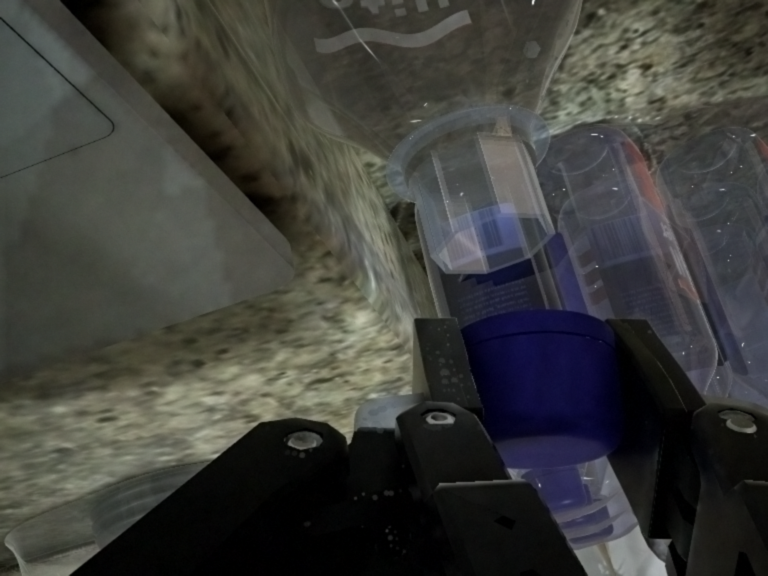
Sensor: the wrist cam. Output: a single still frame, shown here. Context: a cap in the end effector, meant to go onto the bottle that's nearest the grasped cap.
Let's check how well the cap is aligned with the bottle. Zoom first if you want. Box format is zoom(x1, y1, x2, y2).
zoom(300, 170, 640, 510)
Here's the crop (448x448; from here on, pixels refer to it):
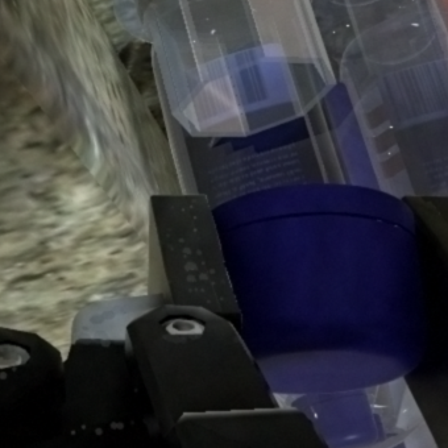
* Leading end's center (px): (304, 225)
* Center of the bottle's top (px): (254, 98)
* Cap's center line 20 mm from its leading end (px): (315, 368)
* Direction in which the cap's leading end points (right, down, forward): [-0.01, -0.91, 0.42]
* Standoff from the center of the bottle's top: 19.1 mm
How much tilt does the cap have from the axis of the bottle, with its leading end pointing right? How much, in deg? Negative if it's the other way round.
11
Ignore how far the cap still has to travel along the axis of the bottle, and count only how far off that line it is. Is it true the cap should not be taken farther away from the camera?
Yes
